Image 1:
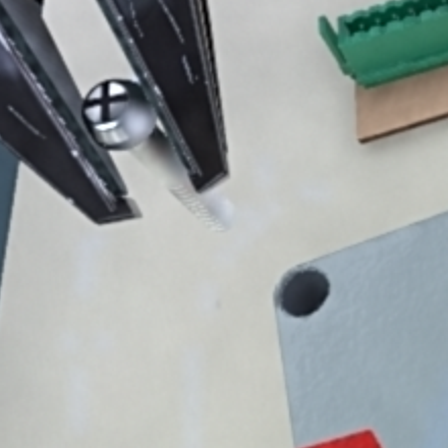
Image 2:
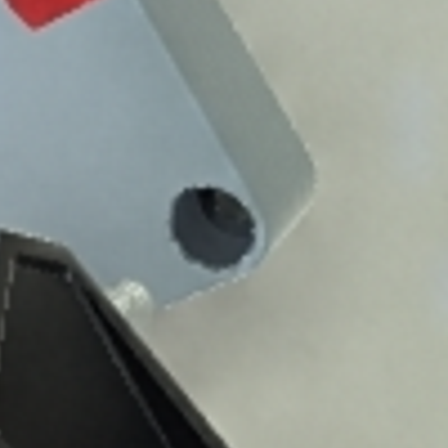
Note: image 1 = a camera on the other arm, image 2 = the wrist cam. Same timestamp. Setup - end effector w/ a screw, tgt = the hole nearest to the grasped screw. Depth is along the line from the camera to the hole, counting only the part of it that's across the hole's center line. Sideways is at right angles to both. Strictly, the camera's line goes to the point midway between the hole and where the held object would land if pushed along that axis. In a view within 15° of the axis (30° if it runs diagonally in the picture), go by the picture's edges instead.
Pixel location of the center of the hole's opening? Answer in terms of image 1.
(303,291)
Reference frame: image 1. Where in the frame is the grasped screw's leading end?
(224,219)
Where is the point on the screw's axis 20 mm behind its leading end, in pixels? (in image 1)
(130,125)
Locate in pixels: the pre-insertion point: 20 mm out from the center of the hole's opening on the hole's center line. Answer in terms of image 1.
(224,219)
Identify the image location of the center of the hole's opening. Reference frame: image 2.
(210,228)
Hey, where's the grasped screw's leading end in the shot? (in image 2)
(135,302)
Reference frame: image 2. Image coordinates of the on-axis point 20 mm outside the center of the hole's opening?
(143,304)
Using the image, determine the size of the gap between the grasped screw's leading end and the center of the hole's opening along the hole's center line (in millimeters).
20.6 mm
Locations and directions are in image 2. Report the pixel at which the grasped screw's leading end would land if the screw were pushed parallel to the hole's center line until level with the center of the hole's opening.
(206,224)
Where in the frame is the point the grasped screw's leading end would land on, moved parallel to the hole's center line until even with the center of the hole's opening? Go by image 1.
(305,293)
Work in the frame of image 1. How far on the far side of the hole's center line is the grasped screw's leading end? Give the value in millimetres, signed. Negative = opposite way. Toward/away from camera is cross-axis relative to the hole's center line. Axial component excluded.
-0.5
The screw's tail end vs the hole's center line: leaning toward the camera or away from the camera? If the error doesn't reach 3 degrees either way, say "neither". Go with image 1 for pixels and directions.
toward
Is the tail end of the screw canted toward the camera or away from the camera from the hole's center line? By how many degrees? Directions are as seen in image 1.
toward, 9 degrees
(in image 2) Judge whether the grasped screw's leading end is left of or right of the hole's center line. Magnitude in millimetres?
left, 0.4 mm
